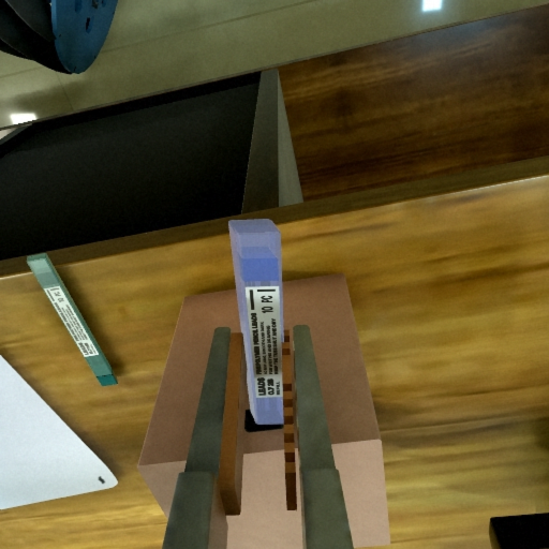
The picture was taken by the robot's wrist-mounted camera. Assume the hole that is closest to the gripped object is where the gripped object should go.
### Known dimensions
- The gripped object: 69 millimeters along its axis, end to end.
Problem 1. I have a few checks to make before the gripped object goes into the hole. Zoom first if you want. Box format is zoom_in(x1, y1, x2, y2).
zoom_in(180, 300, 360, 480)
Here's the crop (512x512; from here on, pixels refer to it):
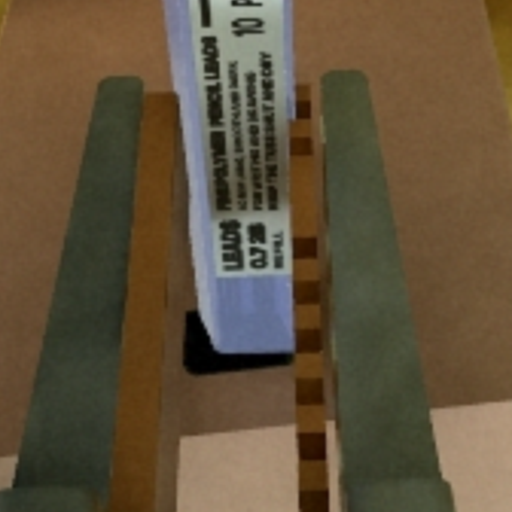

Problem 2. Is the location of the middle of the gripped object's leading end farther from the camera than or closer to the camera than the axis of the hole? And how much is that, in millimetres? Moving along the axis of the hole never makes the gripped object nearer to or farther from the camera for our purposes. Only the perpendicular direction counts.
4 mm closer

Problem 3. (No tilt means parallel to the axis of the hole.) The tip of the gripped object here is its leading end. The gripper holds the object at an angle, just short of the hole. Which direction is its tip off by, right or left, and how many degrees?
Left, 7 degrees

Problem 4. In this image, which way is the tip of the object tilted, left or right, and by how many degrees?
Left, 7 degrees

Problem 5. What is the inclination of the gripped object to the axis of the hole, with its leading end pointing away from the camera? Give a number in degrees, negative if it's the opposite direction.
8

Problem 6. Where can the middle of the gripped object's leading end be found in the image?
(250, 331)

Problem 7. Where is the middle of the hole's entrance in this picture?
(230, 338)

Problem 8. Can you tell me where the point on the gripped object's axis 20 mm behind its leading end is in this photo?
(241, 213)

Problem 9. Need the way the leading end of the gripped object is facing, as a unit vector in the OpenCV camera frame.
[0.03, 0.76, 0.65]

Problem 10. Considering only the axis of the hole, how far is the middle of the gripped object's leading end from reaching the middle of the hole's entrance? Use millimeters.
4 mm

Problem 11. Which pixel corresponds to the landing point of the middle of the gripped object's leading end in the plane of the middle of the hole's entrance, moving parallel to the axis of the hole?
(257, 356)

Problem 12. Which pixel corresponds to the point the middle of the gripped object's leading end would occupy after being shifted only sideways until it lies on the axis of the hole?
(223, 313)

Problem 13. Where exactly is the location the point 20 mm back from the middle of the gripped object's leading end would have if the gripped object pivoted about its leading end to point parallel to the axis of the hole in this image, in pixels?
(210, 197)
